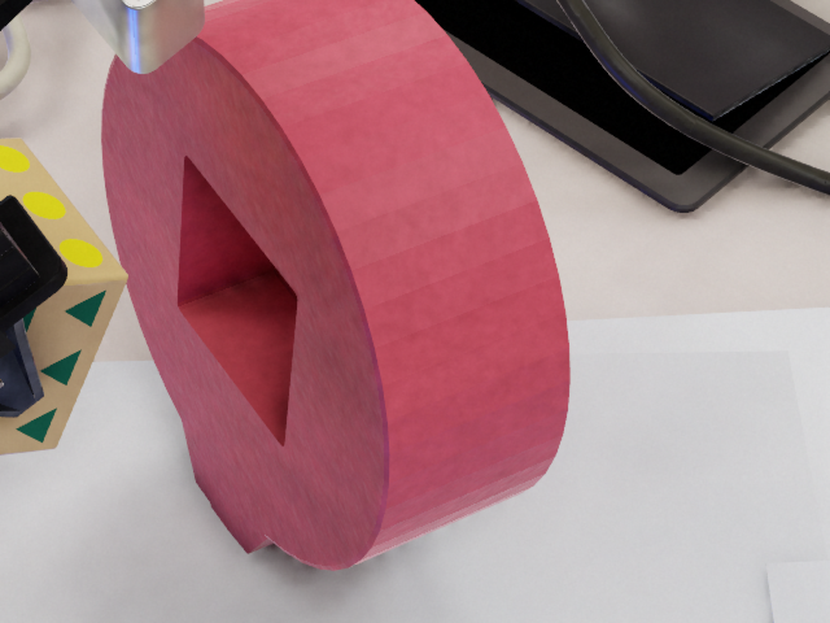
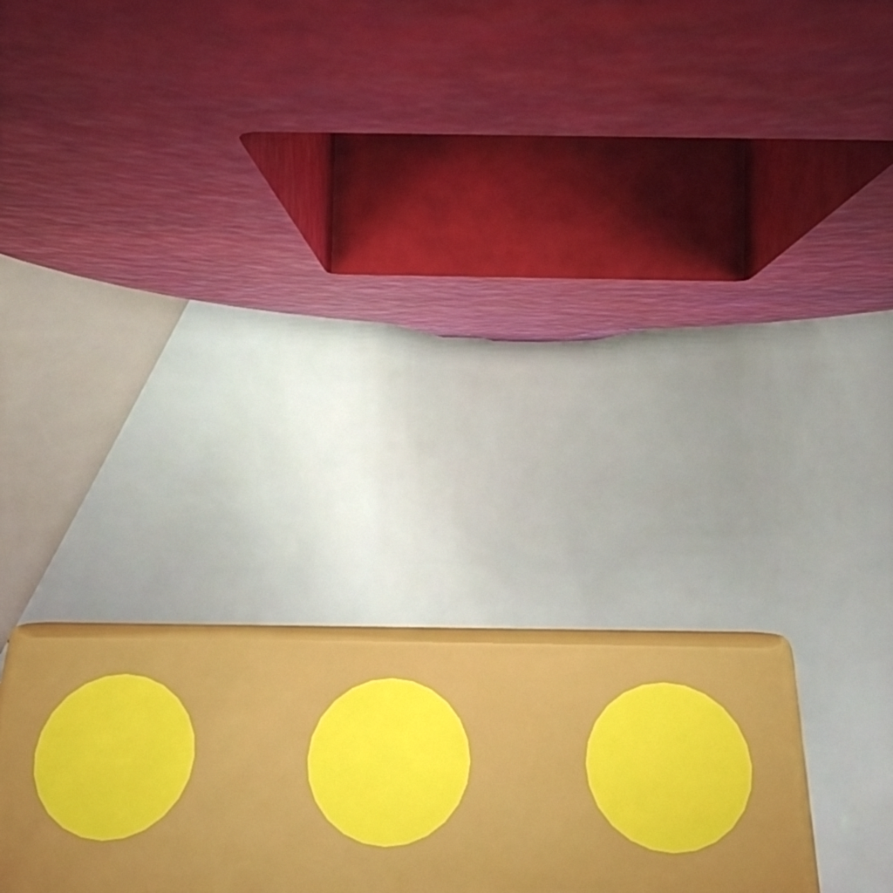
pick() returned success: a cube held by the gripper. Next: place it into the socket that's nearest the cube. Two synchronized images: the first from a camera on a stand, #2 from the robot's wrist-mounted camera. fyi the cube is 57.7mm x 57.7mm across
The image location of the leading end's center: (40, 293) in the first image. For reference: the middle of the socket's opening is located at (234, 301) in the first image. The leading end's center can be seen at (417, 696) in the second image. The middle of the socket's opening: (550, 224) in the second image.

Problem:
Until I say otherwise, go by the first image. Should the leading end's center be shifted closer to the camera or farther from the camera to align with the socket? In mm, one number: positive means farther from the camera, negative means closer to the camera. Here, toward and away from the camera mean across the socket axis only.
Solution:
3.4
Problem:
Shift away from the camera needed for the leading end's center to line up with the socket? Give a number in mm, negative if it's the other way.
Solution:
3.4
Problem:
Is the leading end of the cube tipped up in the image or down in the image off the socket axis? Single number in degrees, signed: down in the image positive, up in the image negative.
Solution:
13
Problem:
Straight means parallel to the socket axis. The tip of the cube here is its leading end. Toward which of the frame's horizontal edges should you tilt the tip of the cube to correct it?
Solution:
Toward the top edge
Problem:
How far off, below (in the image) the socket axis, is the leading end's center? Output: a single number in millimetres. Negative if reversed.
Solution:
-19.7
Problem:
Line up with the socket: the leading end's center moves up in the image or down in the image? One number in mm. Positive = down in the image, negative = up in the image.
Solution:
19.7
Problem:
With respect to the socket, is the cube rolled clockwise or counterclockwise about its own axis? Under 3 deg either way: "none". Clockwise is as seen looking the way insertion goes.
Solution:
none
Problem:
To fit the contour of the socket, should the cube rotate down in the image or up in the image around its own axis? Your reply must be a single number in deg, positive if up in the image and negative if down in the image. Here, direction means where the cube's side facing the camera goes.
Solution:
-1
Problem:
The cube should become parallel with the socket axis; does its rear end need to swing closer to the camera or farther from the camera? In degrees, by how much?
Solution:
17 deg farther
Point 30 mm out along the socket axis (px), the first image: (134, 339)
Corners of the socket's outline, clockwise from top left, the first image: (184, 152), (298, 296), (284, 449), (176, 307)
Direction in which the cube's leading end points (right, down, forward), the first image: [0.75, -0.07, 0.66]
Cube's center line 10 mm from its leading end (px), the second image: (414, 805)
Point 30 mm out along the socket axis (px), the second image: (545, 489)
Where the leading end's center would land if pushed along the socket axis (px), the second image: (430, 182)
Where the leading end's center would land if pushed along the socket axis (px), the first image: (213, 230)
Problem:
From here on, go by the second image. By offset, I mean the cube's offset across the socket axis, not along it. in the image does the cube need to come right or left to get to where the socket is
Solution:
right
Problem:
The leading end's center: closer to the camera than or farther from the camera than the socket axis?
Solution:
Closer
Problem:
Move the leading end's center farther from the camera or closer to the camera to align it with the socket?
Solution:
Farther
